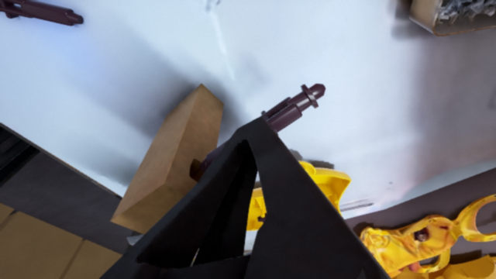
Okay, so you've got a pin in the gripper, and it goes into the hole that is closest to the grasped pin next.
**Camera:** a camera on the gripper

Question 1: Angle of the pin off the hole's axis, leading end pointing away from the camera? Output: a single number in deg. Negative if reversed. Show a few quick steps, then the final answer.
If it were straight, the pin would be seen about 51° from end-on
It's seen about 61° from end-on
Its rear end leans 61 - 51 = 10° away from the camera, so its leading end points toward the camera
Final answer: -10
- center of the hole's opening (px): (198,171)
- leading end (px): (203,168)
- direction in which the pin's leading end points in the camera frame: [-0.80, 0.54, 0.25]
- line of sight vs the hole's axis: 49 degrees
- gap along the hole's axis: 4.8 mm
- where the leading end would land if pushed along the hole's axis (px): (196,173)
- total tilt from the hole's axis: 10 degrees
